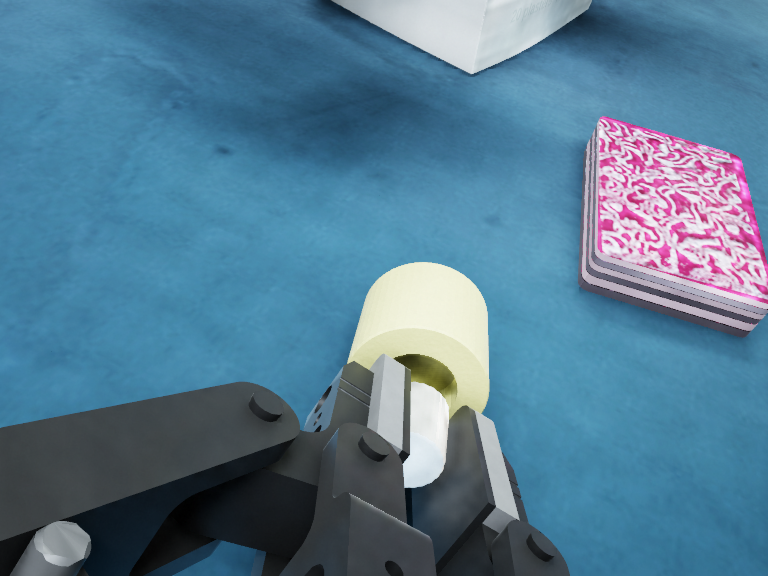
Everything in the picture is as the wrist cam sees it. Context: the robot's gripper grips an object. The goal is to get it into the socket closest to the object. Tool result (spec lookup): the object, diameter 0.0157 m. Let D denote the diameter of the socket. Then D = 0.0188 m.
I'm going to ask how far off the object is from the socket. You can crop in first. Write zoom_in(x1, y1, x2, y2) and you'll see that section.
zoom_in(350, 310, 510, 470)
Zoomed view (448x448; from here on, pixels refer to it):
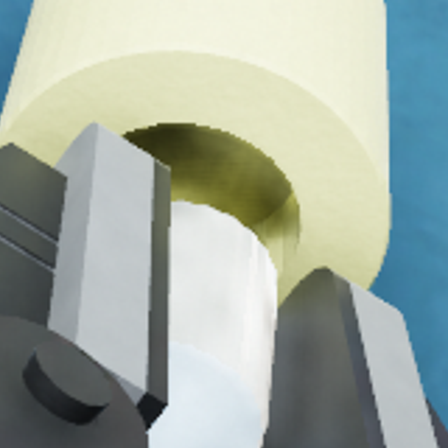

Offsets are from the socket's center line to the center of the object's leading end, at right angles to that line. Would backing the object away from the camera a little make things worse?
Yes

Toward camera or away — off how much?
2.7 mm away from the camera.

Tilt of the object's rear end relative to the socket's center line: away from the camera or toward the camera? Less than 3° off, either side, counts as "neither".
neither

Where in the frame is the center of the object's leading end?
[178, 279]

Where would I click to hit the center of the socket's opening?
[183, 220]

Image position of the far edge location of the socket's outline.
[172, 310]

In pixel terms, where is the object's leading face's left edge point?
[79, 264]

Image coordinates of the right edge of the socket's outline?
[300, 236]

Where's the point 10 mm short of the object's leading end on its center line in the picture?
[165, 363]

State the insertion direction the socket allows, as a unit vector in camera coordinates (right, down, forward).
[0.12, -0.48, 0.87]

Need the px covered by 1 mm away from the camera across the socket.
9.9

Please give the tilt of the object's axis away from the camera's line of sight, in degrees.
39

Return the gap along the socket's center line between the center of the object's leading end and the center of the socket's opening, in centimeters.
0.42

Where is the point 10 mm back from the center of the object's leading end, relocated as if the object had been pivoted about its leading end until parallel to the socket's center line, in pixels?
[167, 363]

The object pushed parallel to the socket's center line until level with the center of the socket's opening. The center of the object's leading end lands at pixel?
[182, 246]
